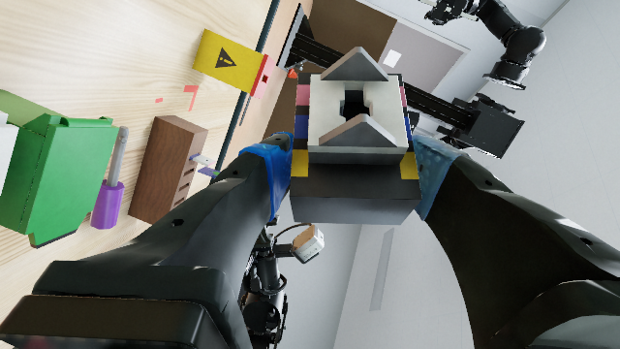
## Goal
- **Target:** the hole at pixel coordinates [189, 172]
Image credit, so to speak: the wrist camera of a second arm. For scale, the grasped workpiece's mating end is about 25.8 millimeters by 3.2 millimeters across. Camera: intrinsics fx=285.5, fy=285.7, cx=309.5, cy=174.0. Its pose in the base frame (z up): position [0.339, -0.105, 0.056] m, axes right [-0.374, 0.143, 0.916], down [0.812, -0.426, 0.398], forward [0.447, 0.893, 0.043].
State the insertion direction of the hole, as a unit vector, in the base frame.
[0.00, 0.00, -1.00]
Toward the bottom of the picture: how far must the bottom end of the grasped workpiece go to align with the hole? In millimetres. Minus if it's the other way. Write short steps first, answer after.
Leading end at (201, 168), hole at (189, 172)
Gap along the axis ≈ 14.6 mm
Pushed straight in, it lands at (191, 164)
Its miss has a component of 7.7 px toward the top of the picture
Scale that way ≈ 0.73 px/mm
Offset = 7.7 / 0.73 = 10.5 mm
Answer: +10.5
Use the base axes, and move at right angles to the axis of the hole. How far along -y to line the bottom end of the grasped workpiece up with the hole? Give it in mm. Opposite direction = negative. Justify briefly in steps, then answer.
Move toward the bottom of the picture ≈ 10.7 mm, along [0.82, -0.57, 0.00]
Move to the far side ≈ 3.5 mm, along [0.57, 0.82, 0.00]
y: 10.7 × -0.57 + 3.5 × 0.82 = -3.2 mm
Answer: +3.2
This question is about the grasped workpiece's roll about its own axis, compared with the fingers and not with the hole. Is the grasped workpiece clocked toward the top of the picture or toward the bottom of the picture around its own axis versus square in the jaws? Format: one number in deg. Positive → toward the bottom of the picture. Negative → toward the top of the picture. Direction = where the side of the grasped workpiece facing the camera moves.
-1
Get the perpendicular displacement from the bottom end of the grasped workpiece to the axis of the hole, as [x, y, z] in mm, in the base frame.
[10.8, -3.2, 0.0]
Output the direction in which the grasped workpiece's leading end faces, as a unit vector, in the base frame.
[0.05, -0.02, -1.00]
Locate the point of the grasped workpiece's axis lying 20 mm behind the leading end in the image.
(215, 173)
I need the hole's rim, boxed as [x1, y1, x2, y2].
[183, 167, 194, 176]
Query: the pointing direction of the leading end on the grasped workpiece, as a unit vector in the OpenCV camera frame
[-0.94, -0.35, -0.04]
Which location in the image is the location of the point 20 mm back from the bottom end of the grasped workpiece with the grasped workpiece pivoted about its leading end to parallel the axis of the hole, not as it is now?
(214, 174)
